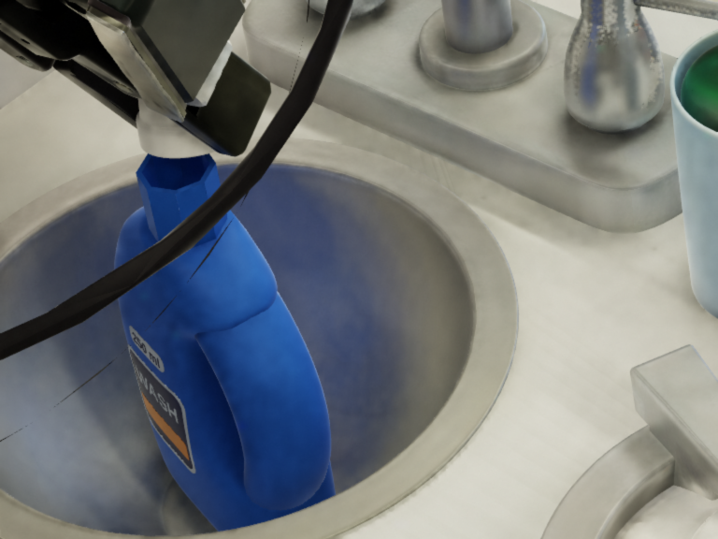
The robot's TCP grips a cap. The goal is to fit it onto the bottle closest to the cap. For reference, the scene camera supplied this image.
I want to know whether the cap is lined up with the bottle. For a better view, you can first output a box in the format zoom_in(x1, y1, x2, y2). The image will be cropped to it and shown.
zoom_in(100, 50, 290, 240)
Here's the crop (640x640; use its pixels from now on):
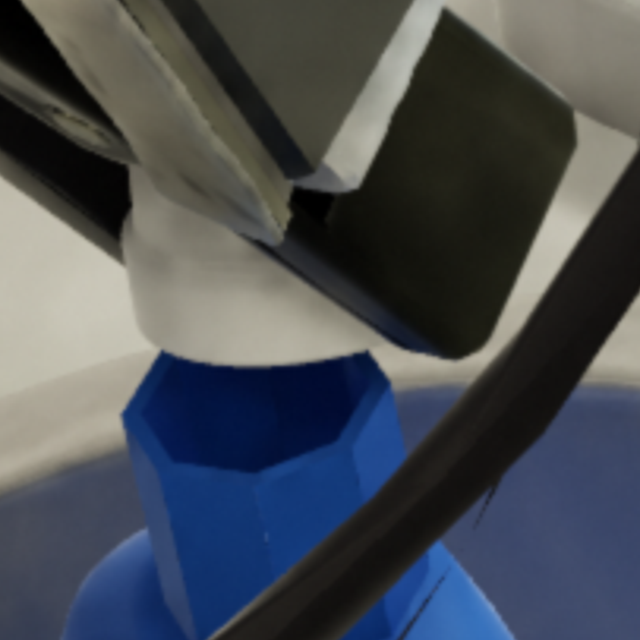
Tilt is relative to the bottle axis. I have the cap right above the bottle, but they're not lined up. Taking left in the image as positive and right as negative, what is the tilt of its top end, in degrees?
-4°
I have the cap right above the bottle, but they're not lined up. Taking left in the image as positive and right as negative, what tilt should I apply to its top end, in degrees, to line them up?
4°
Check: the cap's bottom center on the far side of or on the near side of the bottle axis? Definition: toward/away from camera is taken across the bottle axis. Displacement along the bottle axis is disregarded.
Far side
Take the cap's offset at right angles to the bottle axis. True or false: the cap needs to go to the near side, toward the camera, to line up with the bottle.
True
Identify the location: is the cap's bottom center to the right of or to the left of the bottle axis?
Right
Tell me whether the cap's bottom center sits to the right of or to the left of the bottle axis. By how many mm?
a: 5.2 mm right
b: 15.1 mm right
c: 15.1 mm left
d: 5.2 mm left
a
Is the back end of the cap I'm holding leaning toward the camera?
No.
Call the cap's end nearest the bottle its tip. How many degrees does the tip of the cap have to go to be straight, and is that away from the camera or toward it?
15°, away from the camera
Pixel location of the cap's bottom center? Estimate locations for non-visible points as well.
[303, 297]
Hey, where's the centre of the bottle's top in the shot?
[255, 398]
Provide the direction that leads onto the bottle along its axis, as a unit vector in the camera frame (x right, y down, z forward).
[0.13, 0.73, 0.67]
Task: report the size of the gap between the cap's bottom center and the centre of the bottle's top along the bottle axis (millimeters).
3.9 mm
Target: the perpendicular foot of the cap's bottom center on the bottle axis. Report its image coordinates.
[246, 357]
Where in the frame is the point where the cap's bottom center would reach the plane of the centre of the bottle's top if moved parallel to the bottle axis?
[313, 338]
